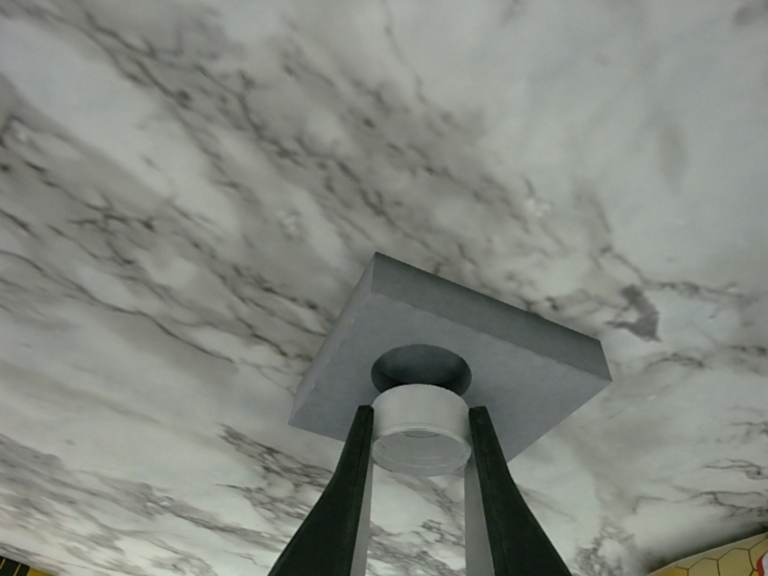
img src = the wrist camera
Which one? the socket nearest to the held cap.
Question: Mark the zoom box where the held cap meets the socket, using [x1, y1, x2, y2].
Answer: [340, 320, 510, 490]
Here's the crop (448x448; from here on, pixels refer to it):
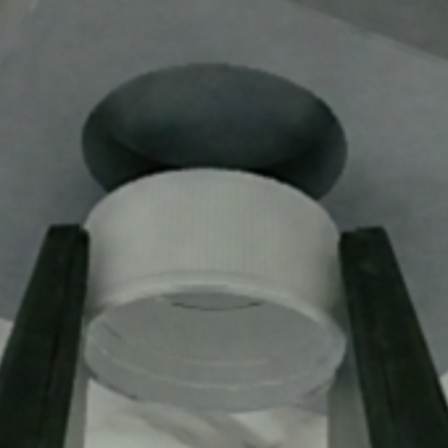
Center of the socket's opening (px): [213, 151]
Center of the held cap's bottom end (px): [210, 234]
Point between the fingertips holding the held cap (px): [206, 312]
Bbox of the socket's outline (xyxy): [80, 63, 347, 228]
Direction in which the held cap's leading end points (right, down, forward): [0.06, -0.73, 0.68]
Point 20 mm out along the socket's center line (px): [209, 298]
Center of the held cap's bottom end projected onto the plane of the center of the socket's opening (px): [212, 173]
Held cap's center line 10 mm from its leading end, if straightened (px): [208, 310]

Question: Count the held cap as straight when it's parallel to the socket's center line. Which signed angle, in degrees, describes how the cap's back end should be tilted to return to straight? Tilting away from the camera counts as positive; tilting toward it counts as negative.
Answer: -4°

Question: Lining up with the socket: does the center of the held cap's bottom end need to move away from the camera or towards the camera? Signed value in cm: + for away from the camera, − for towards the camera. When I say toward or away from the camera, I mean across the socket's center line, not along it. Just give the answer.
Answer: -0.43

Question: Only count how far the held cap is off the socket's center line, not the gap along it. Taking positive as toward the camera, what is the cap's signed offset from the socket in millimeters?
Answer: -4.3 mm
